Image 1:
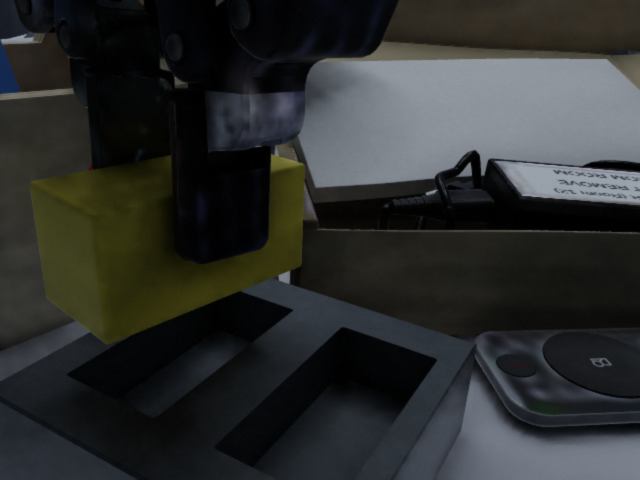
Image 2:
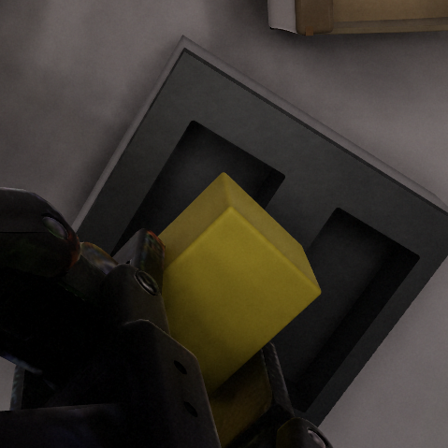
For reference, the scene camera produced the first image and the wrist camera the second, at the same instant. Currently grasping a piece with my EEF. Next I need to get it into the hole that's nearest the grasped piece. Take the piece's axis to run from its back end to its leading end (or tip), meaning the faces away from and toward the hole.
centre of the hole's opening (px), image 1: (191, 338)
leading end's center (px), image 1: (183, 281)
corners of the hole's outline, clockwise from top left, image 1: (65, 374), (217, 283), (294, 309), (154, 418)
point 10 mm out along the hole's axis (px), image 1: (190, 307)
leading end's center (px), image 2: (181, 288)
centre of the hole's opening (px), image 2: (182, 239)
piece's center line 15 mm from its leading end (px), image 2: (181, 314)
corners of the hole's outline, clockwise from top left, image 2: (192, 119), (286, 175), (173, 346), (82, 300)
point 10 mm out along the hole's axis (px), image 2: (182, 252)
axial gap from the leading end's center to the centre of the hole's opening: 20.5 mm
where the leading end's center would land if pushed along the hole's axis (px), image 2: (180, 258)
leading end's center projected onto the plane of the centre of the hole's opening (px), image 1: (186, 350)
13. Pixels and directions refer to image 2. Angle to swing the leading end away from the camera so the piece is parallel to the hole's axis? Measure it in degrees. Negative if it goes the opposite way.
-0.8
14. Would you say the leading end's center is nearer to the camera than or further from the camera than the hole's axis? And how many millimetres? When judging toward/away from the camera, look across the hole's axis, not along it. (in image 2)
5.5 mm further
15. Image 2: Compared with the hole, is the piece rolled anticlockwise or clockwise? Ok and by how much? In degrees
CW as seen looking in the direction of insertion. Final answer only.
13.0° clockwise
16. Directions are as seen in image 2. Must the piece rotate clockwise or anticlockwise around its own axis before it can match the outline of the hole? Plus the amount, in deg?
13.0° anticlockwise
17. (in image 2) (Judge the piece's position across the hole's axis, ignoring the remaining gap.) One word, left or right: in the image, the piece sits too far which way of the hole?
left
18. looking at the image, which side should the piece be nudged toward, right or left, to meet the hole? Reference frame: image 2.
right
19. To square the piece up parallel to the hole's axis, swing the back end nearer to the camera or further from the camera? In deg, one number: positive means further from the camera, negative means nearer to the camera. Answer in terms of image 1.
-0.9
